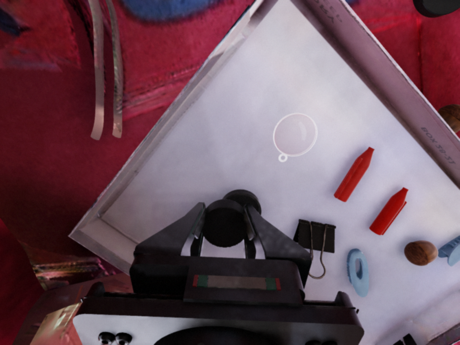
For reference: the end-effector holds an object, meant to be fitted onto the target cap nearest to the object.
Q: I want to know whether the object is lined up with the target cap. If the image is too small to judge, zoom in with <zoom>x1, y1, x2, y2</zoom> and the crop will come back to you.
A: <zoom>150, 150, 290, 290</zoom>
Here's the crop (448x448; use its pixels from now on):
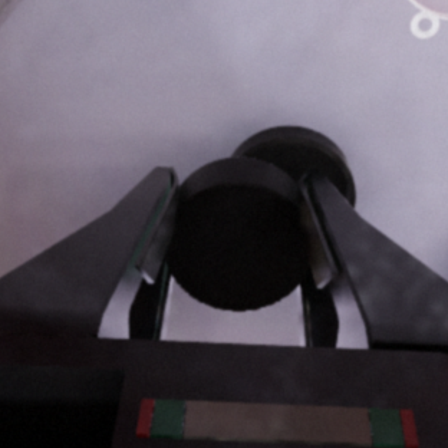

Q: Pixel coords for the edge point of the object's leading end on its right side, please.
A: x=309, y=217

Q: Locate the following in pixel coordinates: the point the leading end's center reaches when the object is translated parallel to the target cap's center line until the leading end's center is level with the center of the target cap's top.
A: x=239, y=205

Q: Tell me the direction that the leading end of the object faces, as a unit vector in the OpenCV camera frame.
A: [0.00, -0.33, 0.94]

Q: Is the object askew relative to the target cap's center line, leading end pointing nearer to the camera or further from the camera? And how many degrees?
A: 0°

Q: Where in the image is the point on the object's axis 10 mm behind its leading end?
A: x=238, y=242

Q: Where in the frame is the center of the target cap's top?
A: x=288, y=199

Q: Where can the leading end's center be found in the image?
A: x=239, y=219

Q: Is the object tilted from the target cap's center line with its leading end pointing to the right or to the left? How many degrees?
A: Right, 1°

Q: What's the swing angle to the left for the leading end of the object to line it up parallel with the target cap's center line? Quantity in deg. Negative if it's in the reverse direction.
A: 1

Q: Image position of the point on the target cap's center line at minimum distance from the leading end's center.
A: x=290, y=213

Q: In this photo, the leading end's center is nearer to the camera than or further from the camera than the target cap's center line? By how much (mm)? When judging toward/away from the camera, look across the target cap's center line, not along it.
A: Further, 1.0 mm

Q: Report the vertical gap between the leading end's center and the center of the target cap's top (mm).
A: 6.5 mm

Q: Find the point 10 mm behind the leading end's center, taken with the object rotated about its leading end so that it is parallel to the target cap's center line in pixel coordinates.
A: x=239, y=242

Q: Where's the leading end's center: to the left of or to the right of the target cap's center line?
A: Left

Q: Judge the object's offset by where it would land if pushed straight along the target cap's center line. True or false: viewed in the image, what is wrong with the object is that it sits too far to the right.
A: False

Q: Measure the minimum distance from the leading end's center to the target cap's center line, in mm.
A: 11.5 mm
